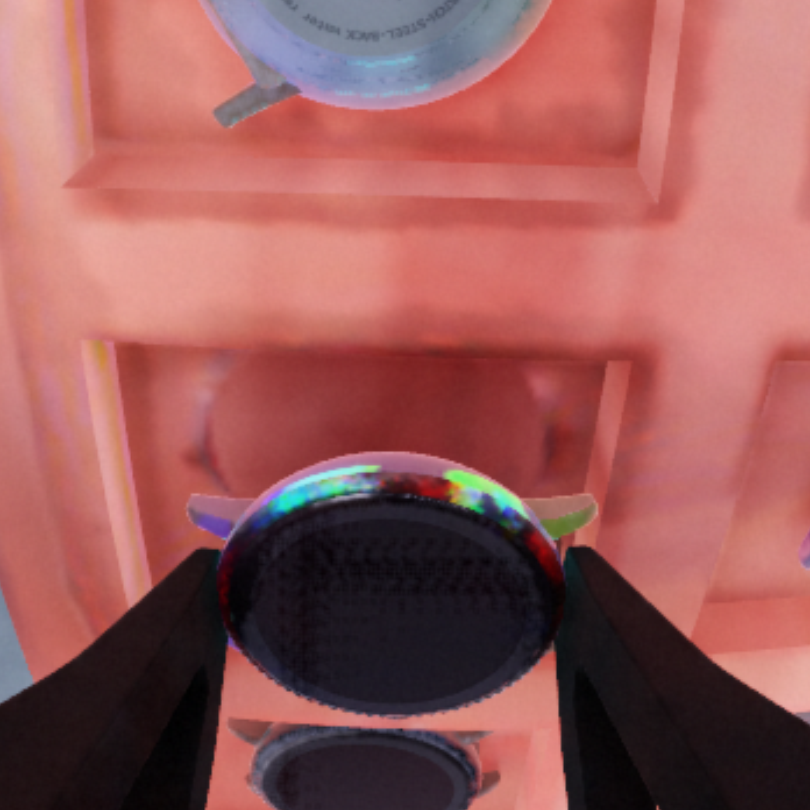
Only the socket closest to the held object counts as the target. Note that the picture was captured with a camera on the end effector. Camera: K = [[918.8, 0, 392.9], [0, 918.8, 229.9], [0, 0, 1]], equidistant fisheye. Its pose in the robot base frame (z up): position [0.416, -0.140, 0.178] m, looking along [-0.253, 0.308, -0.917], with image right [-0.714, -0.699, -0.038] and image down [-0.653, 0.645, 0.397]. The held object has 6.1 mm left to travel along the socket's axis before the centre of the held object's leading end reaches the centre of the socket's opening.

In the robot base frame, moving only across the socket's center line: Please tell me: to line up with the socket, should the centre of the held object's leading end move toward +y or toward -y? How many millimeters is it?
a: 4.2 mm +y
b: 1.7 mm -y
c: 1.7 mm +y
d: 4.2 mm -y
a

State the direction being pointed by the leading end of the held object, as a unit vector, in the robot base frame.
[-0.02, 0.02, -1.00]

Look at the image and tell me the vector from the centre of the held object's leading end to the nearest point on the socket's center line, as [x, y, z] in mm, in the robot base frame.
[4.5, 4.2, 0.0]

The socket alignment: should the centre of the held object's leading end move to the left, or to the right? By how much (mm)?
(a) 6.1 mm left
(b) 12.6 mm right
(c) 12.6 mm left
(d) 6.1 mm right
a

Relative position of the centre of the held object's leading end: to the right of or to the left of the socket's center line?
right

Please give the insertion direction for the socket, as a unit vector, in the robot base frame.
[0.00, 0.00, -1.00]

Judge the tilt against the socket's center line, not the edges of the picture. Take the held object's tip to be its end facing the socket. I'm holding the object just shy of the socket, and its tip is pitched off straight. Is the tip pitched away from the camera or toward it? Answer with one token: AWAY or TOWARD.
AWAY

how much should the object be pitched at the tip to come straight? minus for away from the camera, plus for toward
+1.7°
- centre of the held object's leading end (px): [392, 560]
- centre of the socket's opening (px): [348, 527]
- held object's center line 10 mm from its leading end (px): [389, 614]
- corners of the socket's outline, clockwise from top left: [75, 335], [632, 359], [571, 663], [135, 639]
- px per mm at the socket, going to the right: 7.4
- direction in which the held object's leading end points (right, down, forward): [0.03, -0.37, 0.93]
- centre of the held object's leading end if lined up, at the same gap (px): [345, 558]
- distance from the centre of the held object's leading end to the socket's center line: 6.1 mm
